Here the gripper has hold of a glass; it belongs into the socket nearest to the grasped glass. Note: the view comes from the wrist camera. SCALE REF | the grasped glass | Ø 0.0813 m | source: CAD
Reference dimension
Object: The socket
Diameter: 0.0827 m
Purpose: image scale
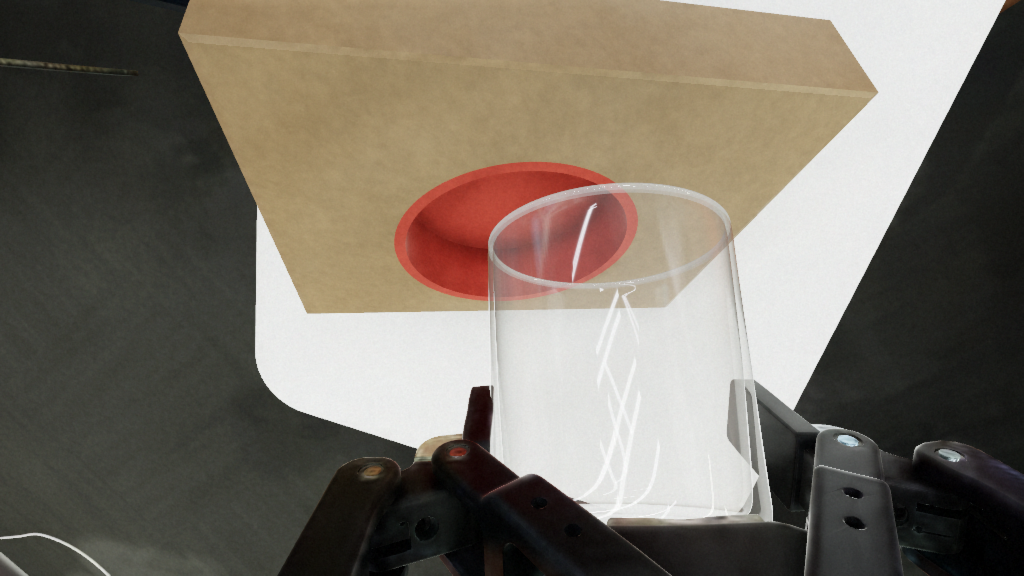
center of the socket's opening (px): (517, 246)
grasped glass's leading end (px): (604, 244)
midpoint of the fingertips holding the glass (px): (604, 397)
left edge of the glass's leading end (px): (490, 252)
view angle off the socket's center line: 57 degrees
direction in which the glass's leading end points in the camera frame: [-0.01, -0.94, 0.33]
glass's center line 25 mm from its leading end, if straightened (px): (618, 308)
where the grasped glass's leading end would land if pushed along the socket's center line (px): (599, 221)
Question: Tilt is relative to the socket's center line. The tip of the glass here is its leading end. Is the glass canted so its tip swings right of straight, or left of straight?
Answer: Right
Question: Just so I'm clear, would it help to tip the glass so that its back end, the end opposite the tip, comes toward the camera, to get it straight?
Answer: Yes
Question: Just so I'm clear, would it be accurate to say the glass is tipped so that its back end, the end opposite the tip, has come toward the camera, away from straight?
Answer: No
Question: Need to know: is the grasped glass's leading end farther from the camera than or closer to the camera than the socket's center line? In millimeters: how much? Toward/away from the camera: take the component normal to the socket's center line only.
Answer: 6.5 mm closer
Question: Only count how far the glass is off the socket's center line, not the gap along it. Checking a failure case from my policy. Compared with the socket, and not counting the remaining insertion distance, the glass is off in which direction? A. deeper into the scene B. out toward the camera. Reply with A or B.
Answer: B
